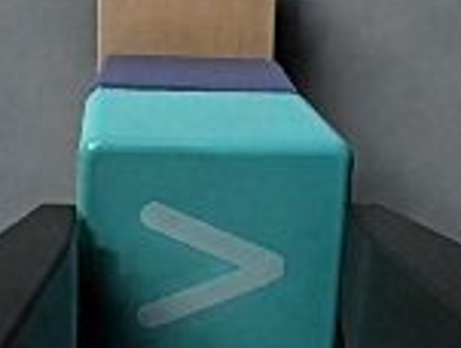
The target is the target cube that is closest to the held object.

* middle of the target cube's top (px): [191, 191]
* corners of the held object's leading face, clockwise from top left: [86, 86], [305, 91], [291, 294], [81, 292]
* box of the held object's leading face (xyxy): [81, 86, 305, 294]
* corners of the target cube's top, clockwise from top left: [88, 83], [304, 90], [289, 291], [82, 284]
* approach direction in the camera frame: [0.05, -0.05, 1.00]
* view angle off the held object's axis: 17°
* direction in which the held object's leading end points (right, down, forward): [0.00, -0.05, 1.00]
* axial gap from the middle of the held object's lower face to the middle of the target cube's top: 3.0 mm
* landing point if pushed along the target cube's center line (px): [192, 189]
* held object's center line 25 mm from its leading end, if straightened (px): [197, 259]
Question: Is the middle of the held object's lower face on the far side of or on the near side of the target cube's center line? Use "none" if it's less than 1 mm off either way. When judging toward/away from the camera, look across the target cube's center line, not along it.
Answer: none
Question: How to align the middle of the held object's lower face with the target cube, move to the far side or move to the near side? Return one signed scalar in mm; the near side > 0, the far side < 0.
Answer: -0.3
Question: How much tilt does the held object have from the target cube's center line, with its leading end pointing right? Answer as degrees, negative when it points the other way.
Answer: -3
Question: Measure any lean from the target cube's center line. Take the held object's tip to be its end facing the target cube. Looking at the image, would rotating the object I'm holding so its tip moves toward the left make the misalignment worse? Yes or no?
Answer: Yes
